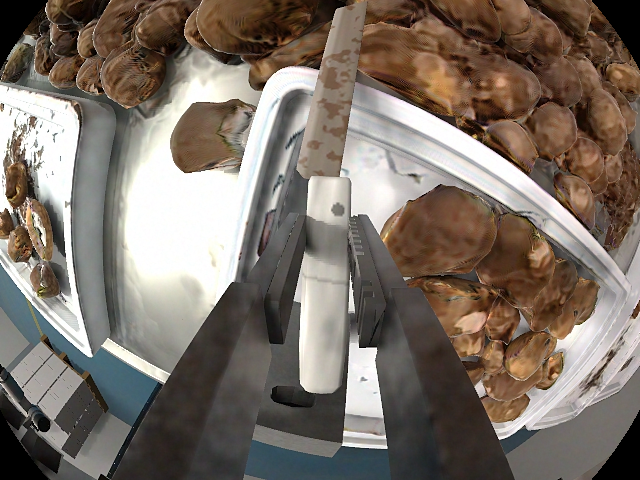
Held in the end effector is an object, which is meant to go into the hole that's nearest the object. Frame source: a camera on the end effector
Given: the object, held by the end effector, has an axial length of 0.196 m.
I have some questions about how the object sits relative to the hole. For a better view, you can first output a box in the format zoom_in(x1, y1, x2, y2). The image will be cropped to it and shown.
zoom_in(210, 190, 440, 420)
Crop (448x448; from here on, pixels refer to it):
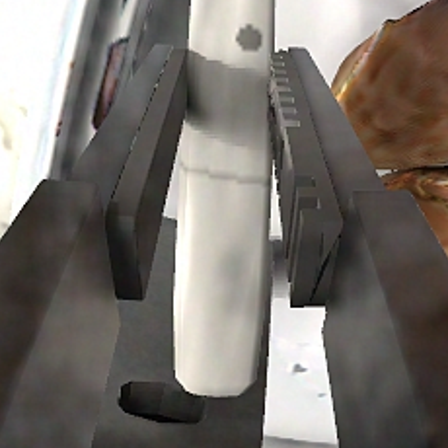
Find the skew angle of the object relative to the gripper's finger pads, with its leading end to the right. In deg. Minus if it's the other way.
-1.4
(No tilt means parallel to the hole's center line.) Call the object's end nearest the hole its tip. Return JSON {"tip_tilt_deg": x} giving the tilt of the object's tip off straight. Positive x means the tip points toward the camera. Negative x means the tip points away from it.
{"tip_tilt_deg": 13.9}
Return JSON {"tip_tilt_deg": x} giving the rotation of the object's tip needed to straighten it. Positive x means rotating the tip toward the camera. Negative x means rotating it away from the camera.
{"tip_tilt_deg": -13.9}
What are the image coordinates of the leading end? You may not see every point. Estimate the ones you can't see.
[214, 391]
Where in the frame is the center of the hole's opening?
[163, 402]
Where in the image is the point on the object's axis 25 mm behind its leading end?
[220, 309]
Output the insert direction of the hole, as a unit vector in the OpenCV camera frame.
[-0.20, 0.91, 0.36]
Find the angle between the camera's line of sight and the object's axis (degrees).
49.4
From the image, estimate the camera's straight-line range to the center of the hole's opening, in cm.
13.3 cm
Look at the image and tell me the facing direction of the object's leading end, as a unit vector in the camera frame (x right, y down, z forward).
[-0.05, 0.99, 0.10]
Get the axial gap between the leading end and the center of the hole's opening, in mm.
8.6
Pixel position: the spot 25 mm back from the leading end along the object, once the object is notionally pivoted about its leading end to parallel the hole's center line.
[237, 330]
